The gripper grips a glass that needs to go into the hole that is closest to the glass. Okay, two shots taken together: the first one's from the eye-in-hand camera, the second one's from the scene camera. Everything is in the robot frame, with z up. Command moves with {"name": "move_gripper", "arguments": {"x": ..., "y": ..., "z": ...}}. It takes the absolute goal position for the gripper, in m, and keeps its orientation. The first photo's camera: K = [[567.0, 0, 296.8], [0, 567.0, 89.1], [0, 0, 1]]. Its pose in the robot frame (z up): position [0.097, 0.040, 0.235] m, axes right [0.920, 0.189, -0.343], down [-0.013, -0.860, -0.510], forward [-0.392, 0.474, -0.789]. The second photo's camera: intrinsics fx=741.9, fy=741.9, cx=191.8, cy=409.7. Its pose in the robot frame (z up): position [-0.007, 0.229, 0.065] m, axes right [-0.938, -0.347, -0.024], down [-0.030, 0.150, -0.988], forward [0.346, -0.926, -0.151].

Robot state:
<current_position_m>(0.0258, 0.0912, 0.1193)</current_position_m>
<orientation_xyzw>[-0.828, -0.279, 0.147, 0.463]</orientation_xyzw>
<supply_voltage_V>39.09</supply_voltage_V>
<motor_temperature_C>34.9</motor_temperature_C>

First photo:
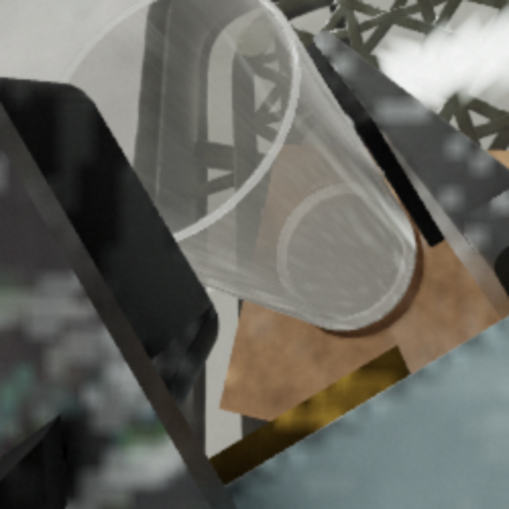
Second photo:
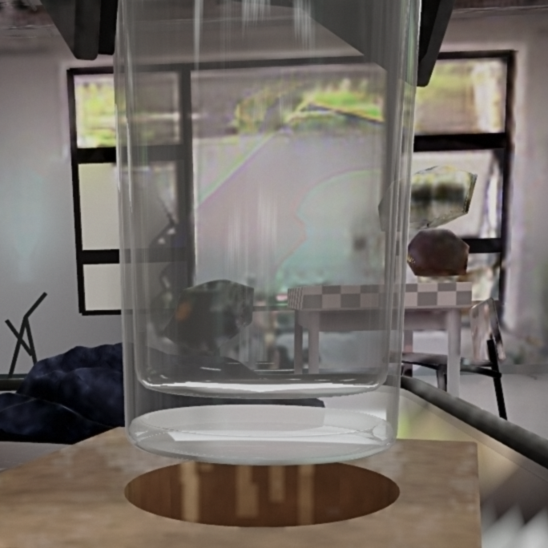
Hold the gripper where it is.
{"name": "move_gripper", "arguments": {"x": 0.0258, "y": 0.0912, "z": 0.1193}}

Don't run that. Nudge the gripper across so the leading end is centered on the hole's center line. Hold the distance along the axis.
{"name": "move_gripper", "arguments": {"x": 0.0258, "y": 0.0911, "z": 0.1193}}
